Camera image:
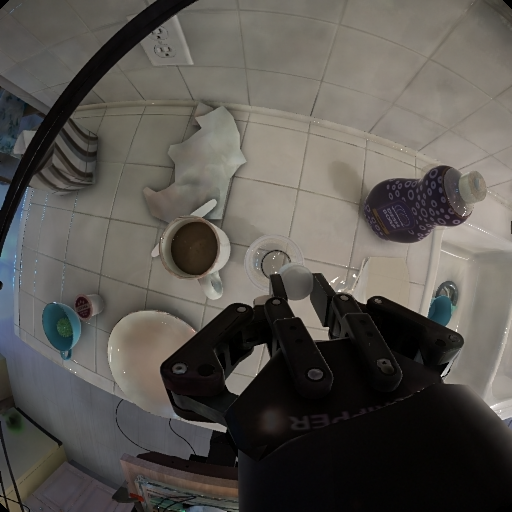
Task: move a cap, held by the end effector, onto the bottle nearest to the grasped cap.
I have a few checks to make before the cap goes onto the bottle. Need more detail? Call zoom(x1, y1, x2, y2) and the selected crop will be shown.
zoom(240, 230, 340, 330)
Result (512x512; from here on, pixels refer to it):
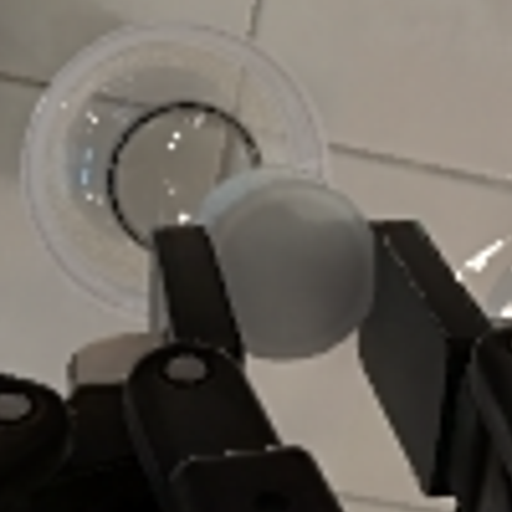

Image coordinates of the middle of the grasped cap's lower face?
(272, 255)

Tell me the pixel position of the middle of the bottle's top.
(187, 182)

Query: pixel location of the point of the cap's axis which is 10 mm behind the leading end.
(287, 269)

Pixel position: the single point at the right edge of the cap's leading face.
(359, 252)

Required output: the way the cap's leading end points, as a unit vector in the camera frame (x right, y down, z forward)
[-0.05, -0.09, 0.99]

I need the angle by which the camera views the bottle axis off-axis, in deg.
4°

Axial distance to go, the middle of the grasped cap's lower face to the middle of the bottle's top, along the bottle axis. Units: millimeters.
Can't tell exactly when looking along the axis: probably 9 to 30 mm. A side view would help.

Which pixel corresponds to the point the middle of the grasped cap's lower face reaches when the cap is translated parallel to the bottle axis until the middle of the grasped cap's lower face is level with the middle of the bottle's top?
(254, 239)

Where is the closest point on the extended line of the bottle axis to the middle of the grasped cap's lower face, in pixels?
(195, 189)

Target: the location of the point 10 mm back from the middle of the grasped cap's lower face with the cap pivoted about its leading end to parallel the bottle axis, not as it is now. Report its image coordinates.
(280, 262)

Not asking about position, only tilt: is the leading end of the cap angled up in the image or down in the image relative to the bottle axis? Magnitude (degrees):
up, 5°

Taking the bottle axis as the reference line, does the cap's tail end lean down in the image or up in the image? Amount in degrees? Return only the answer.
down, 5°

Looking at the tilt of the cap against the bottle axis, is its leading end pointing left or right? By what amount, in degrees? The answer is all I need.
left, 5°

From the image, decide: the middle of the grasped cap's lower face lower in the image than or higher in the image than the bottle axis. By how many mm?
lower, 9 mm
